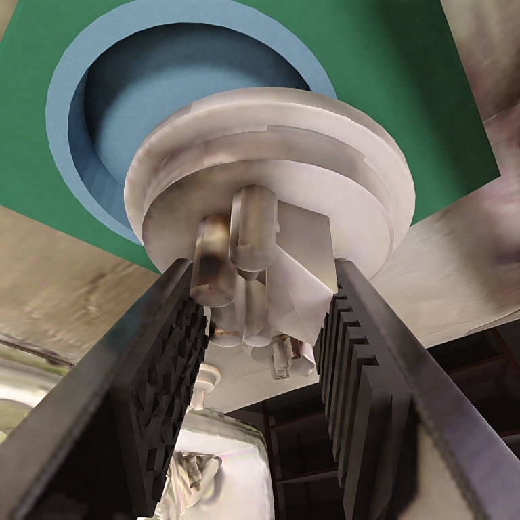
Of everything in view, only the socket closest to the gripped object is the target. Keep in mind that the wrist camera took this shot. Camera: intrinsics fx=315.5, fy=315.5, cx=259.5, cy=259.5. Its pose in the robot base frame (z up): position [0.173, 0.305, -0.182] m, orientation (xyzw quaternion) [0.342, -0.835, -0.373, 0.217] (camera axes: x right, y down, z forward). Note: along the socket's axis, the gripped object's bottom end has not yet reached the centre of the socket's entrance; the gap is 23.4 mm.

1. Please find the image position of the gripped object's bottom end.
[267, 219]

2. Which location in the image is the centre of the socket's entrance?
[206, 170]

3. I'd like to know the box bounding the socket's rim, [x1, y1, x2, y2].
[67, 22, 326, 250]

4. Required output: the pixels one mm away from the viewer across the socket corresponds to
2.9

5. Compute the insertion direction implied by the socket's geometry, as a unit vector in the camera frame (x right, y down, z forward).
[-0.11, -0.77, 0.63]

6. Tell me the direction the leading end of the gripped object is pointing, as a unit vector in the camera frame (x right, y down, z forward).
[0.04, -0.83, 0.56]

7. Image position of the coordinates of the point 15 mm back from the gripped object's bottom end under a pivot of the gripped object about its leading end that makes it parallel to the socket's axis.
[275, 265]

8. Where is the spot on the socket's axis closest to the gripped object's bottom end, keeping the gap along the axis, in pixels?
[206, 225]

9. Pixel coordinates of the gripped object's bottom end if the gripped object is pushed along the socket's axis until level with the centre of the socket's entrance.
[258, 165]

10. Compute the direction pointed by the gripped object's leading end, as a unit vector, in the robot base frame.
[-0.03, -0.17, -0.99]

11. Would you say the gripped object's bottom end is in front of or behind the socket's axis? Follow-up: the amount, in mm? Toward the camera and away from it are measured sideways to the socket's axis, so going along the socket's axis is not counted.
In front, 0.4 mm

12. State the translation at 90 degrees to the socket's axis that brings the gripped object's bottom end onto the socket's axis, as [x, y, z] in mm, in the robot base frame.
[10.2, 11.9, 0.0]

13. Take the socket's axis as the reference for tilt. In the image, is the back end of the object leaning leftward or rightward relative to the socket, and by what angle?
Leftward, 8°

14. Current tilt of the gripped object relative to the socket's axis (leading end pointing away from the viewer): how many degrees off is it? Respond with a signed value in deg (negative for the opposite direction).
-5

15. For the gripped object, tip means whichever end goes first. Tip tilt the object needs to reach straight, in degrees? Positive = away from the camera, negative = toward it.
+5°

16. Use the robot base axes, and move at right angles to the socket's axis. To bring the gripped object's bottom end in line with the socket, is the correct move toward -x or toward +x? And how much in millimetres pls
+x, 10.2 mm
